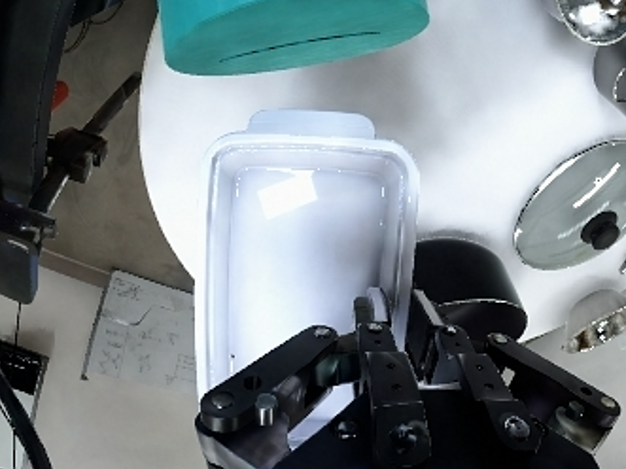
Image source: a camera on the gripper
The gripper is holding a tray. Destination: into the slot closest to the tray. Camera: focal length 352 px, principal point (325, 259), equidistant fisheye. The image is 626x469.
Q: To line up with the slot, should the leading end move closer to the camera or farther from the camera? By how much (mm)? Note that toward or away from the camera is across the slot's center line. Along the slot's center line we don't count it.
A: Unclear from this view: somewhere between 4 mm closer and 11 mm farther. I'd look again from closer, or from another side.
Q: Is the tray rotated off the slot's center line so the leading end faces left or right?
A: Right
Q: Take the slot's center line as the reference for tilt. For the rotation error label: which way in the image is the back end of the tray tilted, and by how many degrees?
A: Left, 13°
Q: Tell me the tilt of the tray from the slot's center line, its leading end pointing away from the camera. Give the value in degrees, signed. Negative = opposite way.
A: 14
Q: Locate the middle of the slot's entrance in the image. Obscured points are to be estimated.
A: (298, 43)
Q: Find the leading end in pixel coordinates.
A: (312, 110)
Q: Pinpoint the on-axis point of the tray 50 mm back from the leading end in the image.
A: (304, 218)
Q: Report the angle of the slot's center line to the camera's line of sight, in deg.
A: 74 degrees
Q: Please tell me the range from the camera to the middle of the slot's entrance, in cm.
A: 17.4 cm
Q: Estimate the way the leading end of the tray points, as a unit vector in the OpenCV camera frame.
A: [0.07, -0.99, -0.10]
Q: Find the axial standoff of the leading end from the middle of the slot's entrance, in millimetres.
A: 34 mm
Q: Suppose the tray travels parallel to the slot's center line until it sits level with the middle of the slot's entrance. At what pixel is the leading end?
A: (300, 40)
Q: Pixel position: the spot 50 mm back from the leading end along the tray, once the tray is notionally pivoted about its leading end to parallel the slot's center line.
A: (329, 214)
